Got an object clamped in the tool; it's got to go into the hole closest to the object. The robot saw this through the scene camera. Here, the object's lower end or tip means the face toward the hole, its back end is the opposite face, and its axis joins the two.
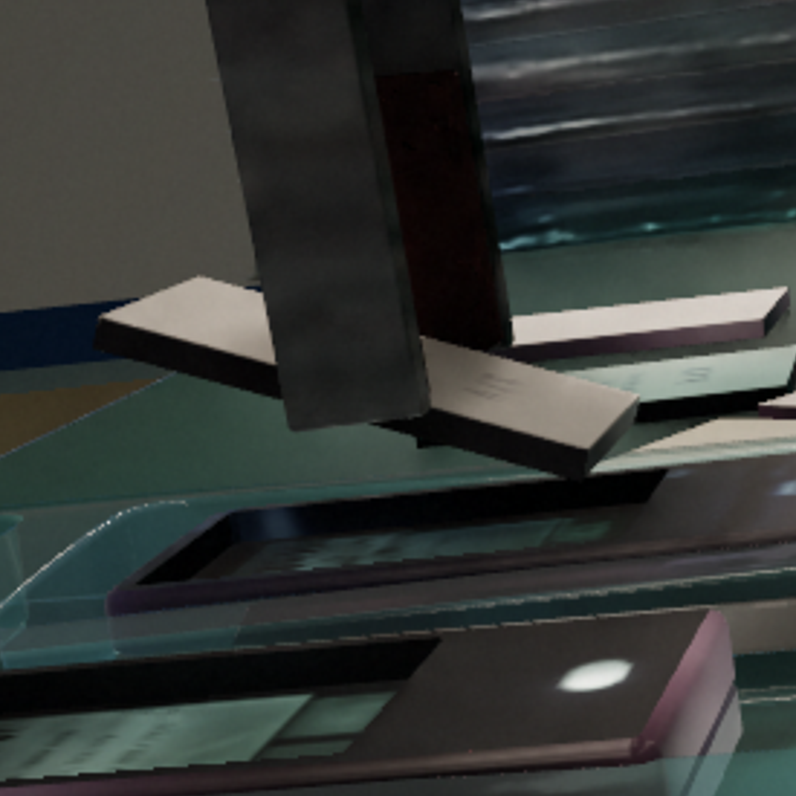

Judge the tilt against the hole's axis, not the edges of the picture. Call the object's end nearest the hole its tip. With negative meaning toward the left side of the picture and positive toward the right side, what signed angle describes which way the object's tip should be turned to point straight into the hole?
+21°

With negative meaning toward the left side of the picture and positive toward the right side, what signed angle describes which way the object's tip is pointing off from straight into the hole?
-21°

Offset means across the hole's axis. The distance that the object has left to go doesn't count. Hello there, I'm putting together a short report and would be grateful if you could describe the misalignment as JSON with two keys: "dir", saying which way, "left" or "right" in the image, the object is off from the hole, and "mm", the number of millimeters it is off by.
{"dir": "left", "mm": 2.1}

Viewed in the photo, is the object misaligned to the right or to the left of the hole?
Left

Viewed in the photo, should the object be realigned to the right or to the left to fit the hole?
Right

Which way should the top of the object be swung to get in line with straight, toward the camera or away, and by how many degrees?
Away from the camera, 5°

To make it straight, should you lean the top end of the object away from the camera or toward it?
away

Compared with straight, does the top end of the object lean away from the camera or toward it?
toward

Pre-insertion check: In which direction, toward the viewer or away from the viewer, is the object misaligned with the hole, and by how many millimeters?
Toward the viewer, 10.0 mm

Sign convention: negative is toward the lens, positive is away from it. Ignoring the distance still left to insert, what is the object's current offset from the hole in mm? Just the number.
-10.0
